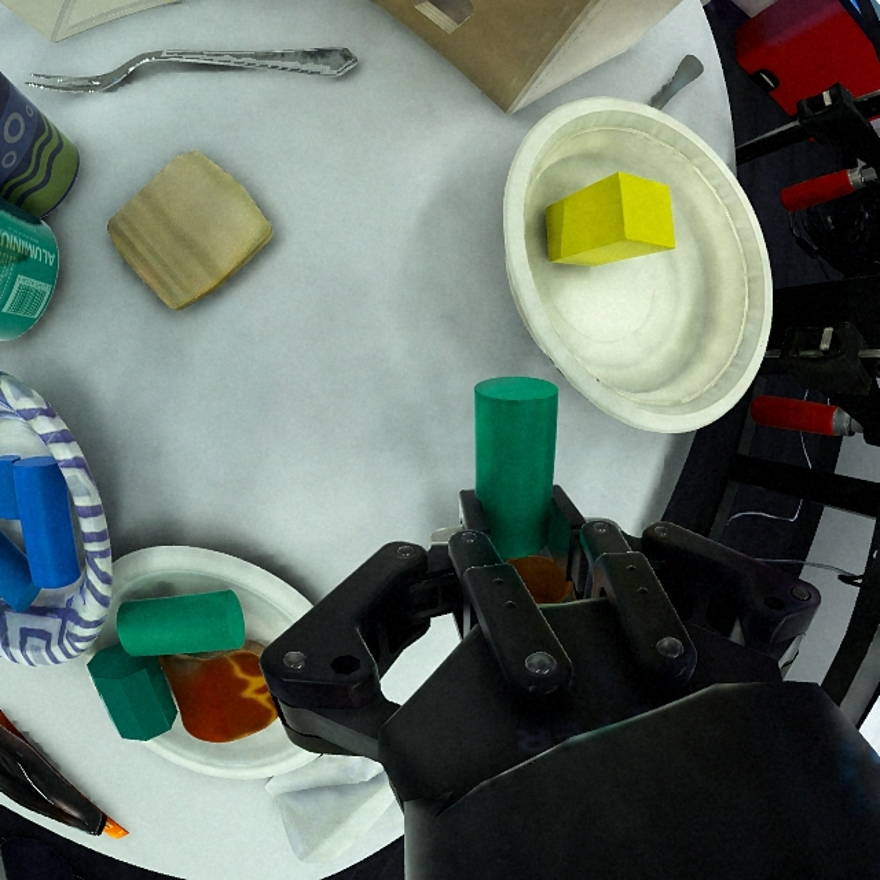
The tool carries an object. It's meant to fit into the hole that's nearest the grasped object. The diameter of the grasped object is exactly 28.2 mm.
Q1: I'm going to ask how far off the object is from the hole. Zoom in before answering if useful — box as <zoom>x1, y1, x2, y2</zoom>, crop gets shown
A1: <zoom>270, 300, 660, 690</zoom>
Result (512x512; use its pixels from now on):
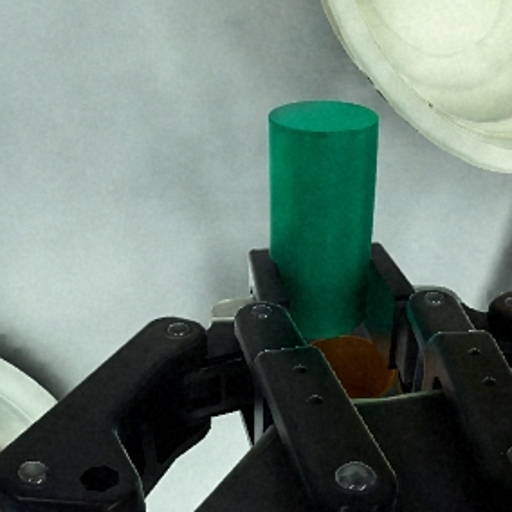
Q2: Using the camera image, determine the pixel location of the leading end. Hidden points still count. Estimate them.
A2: [317, 310]
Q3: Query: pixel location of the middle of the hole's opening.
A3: [345, 367]
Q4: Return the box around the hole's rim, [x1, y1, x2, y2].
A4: [297, 337, 393, 401]
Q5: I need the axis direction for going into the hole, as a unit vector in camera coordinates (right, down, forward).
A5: [0.04, 0.91, 0.40]
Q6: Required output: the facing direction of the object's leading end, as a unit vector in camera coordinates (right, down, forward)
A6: [0.04, 0.92, 0.39]
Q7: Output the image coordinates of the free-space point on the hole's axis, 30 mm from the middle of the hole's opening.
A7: [354, 284]
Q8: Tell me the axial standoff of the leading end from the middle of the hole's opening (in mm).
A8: 15.3 mm
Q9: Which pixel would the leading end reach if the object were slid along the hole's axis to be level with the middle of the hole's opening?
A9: [315, 350]
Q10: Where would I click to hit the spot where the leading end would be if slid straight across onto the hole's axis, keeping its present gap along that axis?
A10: [350, 327]
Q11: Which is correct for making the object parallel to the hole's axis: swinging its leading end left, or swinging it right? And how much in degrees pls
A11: Left, 1 degree
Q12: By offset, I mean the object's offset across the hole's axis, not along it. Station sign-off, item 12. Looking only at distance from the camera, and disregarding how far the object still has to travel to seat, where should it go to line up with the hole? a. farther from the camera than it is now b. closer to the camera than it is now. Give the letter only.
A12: b
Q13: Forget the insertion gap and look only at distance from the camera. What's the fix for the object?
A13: Move it toward the camera.
